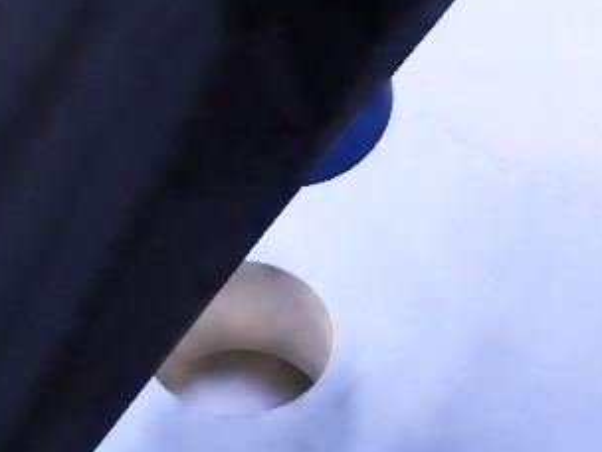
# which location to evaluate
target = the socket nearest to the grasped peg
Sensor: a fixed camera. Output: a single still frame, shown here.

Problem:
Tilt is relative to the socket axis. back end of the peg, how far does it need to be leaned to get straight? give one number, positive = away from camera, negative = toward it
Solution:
+14°

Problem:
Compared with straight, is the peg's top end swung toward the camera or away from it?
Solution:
The top end is swung toward the camera.

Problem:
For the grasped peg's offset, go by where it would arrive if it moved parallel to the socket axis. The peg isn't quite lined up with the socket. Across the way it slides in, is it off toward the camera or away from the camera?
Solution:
away

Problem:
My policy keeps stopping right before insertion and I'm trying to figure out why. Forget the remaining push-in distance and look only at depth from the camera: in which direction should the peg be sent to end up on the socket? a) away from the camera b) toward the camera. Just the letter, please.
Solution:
b

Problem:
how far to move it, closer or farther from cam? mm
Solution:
closer, 5.6 mm

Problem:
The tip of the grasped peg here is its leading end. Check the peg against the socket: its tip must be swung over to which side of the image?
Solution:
Left

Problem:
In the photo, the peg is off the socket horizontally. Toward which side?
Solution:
The right side

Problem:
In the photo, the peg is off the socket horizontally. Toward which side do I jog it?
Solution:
The left side
